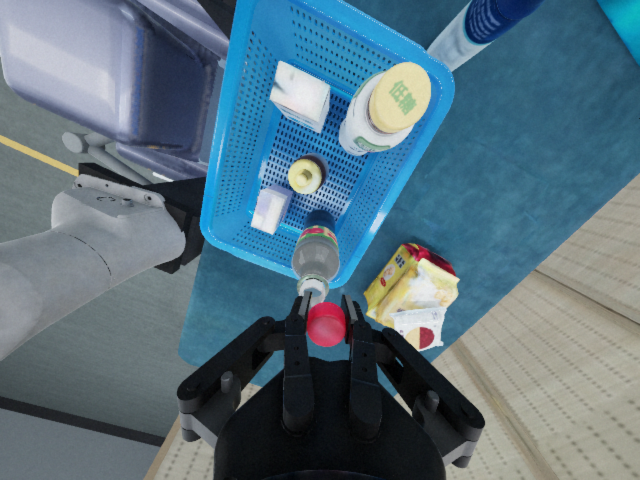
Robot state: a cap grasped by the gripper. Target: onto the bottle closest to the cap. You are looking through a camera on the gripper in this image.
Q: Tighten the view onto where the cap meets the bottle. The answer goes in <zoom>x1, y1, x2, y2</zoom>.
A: <zoom>270, 260, 370, 360</zoom>
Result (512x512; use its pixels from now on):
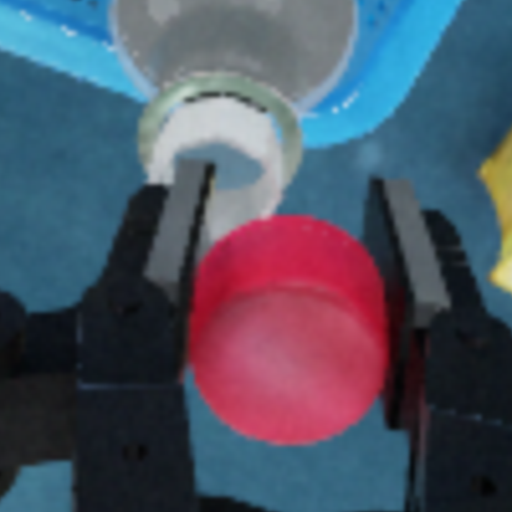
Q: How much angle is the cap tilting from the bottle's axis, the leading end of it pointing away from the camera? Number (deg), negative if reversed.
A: 9
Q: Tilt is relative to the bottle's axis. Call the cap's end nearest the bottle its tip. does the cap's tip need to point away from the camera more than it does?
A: no
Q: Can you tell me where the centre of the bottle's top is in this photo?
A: (215, 190)
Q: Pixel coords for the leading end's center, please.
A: (288, 298)
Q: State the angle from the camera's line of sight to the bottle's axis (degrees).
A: 40°
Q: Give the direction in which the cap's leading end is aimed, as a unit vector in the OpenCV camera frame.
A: [0.03, -0.24, 0.97]
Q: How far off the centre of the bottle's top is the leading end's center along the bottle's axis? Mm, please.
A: 25.0 mm
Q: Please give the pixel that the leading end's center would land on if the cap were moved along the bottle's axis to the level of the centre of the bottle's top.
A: (288, 194)
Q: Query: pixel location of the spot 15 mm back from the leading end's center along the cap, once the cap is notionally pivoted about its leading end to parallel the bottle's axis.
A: (287, 376)
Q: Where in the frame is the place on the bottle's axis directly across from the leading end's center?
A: (203, 294)
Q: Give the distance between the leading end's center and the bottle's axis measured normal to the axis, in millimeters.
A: 13.7 mm
